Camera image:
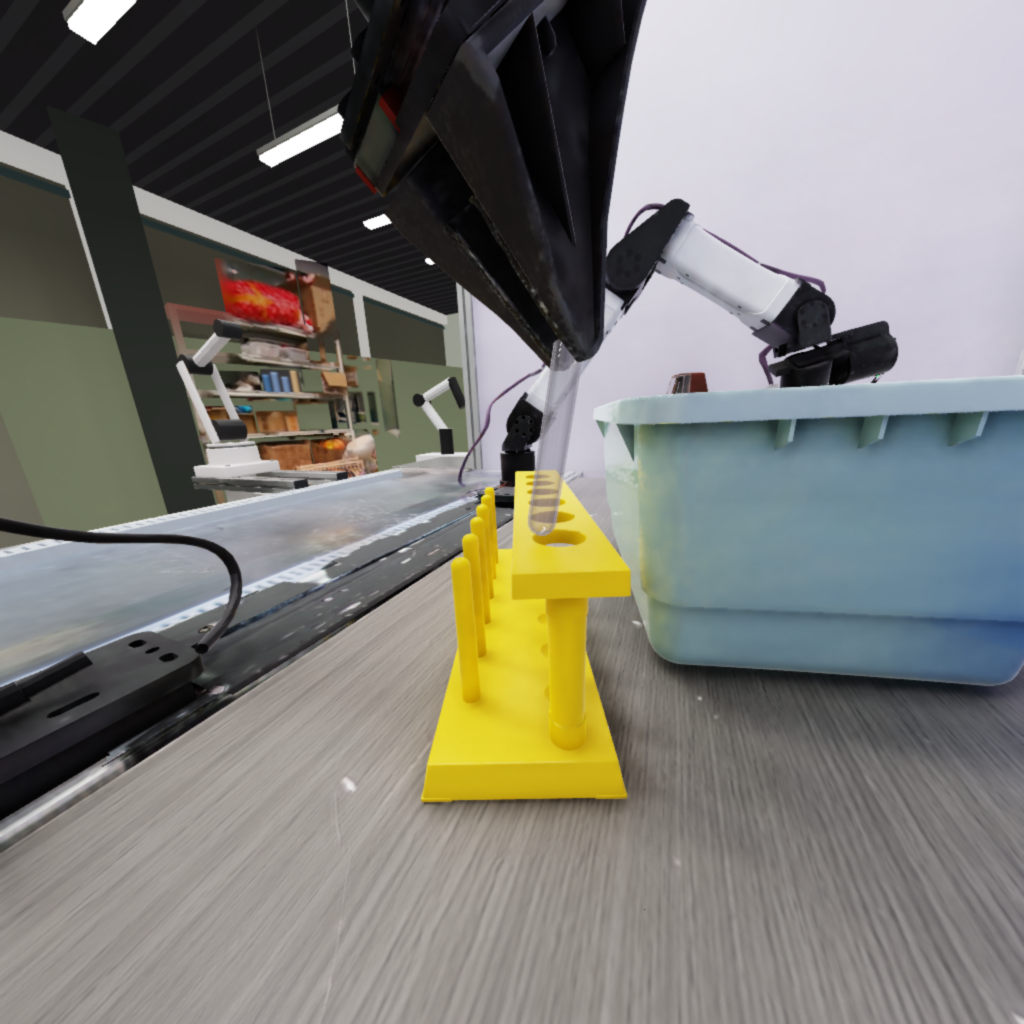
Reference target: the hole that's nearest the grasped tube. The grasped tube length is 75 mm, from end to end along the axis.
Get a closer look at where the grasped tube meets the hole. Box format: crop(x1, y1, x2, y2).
crop(470, 430, 630, 590)
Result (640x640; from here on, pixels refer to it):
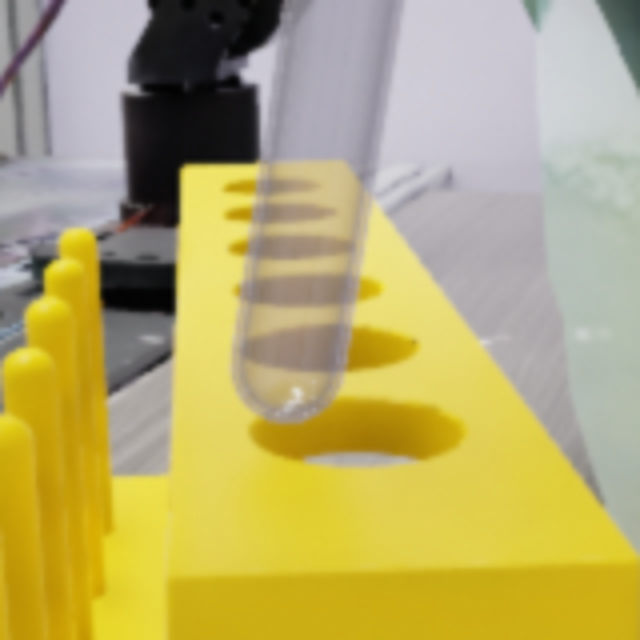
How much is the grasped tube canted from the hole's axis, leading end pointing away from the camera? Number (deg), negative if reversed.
-11
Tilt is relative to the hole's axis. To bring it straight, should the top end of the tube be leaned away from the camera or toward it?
Lean it 11 degrees toward the camera.
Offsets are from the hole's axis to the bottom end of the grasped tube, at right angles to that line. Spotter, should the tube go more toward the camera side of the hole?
No
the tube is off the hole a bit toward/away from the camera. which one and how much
toward, 3.9 mm
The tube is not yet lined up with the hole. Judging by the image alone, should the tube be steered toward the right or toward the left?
Toward the right
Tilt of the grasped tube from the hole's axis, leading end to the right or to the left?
Left
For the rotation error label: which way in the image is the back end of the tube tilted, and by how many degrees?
Right, 10°
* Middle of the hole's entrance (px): (356, 429)
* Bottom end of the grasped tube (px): (278, 421)
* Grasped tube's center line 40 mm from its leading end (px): (340, 24)
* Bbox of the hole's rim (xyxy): [251, 397, 464, 465]
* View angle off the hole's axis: 71°
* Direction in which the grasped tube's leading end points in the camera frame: [-0.15, 0.99, 0.08]
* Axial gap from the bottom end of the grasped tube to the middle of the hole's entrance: 2.2 mm
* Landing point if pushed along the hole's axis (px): (279, 442)
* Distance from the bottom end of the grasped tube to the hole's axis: 8.8 mm
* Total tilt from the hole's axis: 15°
